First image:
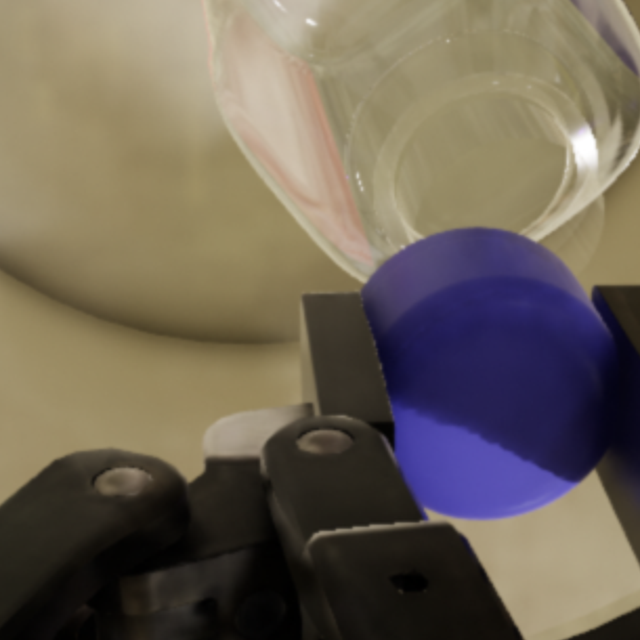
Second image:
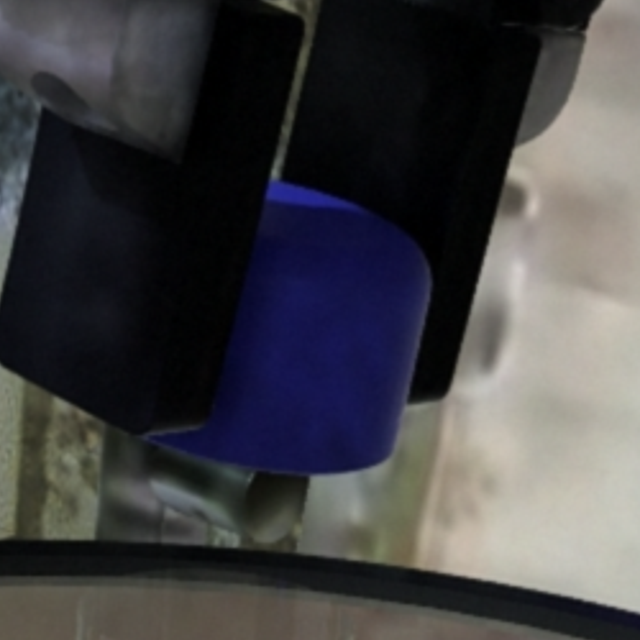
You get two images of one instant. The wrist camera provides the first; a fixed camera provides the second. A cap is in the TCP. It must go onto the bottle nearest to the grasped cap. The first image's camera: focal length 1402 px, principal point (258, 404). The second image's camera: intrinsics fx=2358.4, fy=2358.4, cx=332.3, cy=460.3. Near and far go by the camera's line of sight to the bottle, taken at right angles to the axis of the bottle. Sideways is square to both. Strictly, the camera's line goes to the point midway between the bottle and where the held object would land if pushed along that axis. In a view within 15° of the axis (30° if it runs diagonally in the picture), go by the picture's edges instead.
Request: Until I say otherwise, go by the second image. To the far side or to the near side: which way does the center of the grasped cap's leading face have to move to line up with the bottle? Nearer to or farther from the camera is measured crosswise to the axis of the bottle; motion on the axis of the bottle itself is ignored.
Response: Near side
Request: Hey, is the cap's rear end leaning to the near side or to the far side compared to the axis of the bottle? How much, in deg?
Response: Near side, 3.7°
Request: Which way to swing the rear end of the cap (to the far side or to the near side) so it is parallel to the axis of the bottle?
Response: Far side
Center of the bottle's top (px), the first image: (509, 228)
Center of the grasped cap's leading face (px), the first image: (466, 345)
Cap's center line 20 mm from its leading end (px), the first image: (498, 416)
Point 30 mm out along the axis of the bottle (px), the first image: (571, 347)
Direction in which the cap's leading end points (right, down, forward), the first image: [-0.04, -0.44, 0.90]
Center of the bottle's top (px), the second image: (216, 614)
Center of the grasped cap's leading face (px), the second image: (233, 411)
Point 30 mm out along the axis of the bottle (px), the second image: (243, 295)
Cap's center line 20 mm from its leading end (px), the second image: (279, 210)
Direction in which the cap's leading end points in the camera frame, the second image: [-0.22, 0.92, 0.32]
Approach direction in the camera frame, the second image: [-0.09, 0.96, 0.27]
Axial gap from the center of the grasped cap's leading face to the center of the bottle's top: 16.3 mm
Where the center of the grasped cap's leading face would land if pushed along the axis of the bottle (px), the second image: (220, 573)
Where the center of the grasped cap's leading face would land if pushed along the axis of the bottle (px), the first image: (440, 282)
